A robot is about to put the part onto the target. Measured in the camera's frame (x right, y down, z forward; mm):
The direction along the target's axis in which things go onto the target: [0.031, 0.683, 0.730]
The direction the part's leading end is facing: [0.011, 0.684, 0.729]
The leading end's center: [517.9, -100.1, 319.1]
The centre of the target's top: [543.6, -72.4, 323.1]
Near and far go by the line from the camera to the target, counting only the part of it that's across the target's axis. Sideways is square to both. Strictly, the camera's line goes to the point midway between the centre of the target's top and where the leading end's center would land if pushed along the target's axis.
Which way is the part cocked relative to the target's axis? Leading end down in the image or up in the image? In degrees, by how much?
0°

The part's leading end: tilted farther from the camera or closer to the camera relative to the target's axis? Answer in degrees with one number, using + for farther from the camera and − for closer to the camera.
-1

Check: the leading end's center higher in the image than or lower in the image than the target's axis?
Higher

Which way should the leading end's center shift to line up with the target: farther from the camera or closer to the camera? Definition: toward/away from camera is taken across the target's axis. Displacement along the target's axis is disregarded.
Farther
